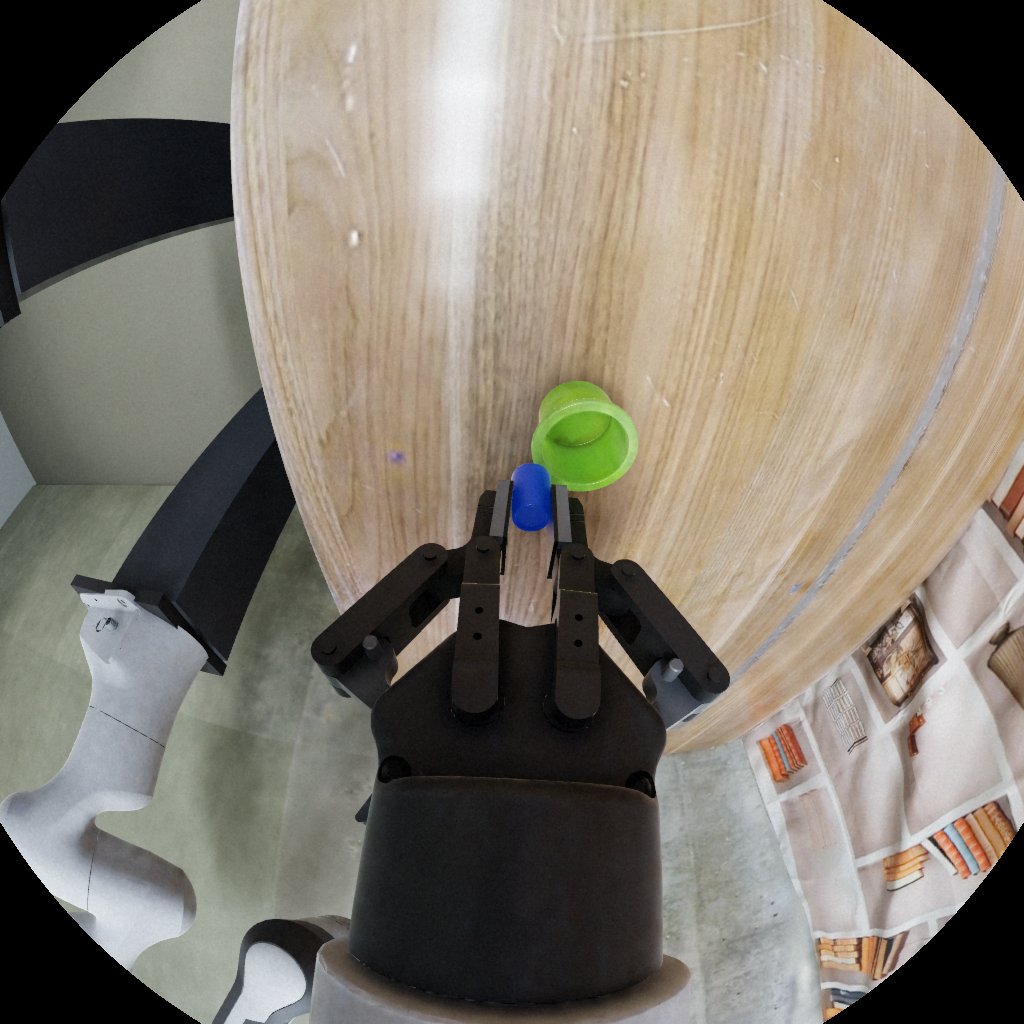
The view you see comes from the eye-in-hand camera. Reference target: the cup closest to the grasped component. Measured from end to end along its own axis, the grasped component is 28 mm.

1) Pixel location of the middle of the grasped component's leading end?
[531, 478]
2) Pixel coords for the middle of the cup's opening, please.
[586, 450]
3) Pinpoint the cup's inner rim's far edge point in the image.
[590, 483]
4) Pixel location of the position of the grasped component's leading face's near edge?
[527, 463]
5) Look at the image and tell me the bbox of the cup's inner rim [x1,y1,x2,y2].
[542, 411, 628, 484]
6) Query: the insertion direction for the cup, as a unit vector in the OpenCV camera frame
[-0.02, -0.68, 0.73]
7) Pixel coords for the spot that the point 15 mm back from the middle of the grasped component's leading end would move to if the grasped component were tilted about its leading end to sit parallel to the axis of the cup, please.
[532, 499]
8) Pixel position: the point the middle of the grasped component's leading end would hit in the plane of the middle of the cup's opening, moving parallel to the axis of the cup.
[530, 470]
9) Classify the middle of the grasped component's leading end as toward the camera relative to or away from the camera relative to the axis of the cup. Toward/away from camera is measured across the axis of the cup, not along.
Away
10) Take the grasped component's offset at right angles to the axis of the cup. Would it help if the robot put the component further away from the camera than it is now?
No
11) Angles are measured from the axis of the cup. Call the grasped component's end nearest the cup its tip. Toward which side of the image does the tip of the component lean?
Right
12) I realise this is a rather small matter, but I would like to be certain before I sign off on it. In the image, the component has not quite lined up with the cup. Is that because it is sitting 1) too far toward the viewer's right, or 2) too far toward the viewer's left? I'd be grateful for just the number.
2
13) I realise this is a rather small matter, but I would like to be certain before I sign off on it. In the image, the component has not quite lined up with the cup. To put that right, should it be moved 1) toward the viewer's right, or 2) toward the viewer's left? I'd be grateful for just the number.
1
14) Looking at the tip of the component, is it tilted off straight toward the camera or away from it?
Away
